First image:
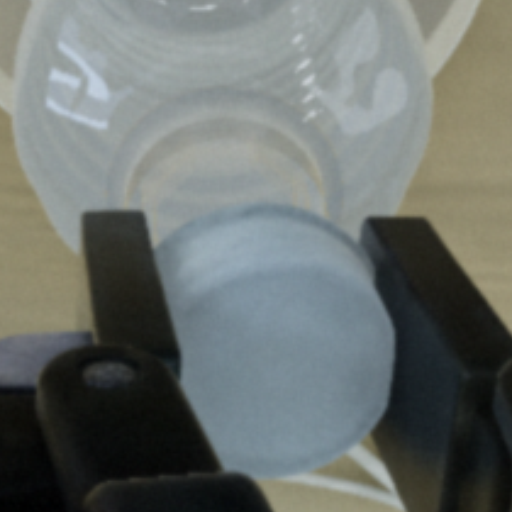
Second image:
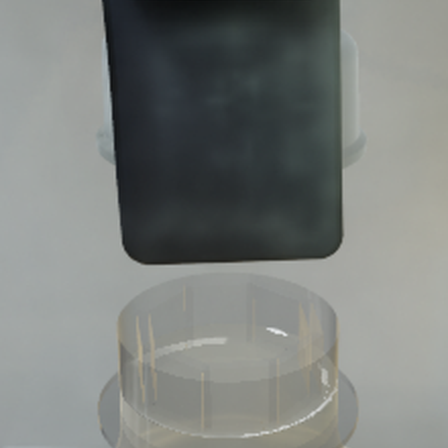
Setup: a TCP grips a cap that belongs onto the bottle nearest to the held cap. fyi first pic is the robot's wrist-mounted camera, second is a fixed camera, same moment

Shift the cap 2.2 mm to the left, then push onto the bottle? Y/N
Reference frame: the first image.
No. Tilt the cap's back end 7° to the left, pivoting on its leading end. Then make that move, and push it straight on.
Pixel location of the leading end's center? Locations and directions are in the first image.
(252, 320)
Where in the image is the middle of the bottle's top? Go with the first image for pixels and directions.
(225, 235)
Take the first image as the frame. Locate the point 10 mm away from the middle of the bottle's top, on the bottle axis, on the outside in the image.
(228, 271)
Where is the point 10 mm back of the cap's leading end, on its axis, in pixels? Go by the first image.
(268, 365)
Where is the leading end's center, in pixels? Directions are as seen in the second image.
(233, 146)
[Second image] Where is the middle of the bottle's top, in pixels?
(229, 321)
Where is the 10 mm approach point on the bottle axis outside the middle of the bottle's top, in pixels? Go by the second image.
(228, 243)
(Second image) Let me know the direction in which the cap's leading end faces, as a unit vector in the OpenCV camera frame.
[-0.05, 0.90, 0.42]
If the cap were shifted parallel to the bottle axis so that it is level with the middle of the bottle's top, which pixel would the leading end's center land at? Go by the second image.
(235, 311)
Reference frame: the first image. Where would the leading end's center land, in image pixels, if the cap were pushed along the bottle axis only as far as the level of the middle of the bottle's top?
(244, 241)
